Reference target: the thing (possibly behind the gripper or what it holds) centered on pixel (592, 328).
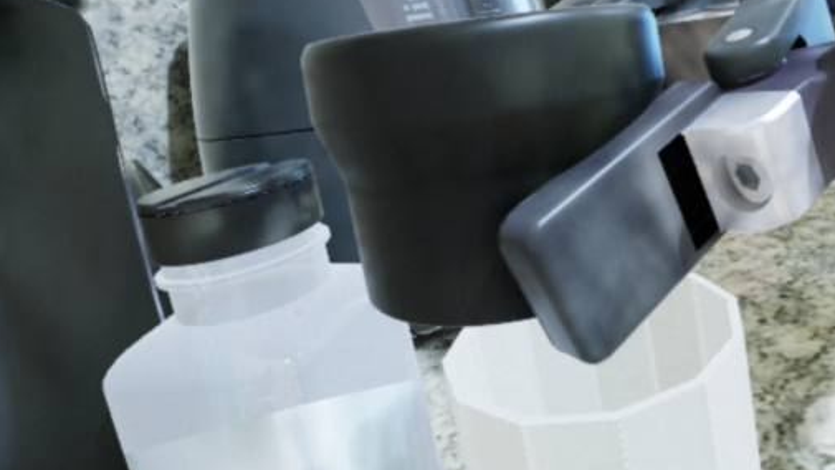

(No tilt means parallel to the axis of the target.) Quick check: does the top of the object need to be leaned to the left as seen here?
Yes.
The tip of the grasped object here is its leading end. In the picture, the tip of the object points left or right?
left
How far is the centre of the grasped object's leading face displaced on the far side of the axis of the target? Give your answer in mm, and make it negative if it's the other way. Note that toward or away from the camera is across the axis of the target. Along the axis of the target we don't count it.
+18
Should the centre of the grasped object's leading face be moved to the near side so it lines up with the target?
Yes
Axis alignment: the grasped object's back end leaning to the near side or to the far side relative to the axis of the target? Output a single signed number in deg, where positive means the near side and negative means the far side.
0
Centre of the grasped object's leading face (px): [518, 260]
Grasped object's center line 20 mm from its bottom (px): [500, 141]
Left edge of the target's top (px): [441, 362]
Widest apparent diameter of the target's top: 302 px
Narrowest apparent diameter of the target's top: 147 px
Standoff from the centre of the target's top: 5 mm
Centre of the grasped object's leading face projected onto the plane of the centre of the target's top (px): [524, 289]
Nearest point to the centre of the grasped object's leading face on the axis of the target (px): [586, 294]
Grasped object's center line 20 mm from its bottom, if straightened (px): [495, 142]
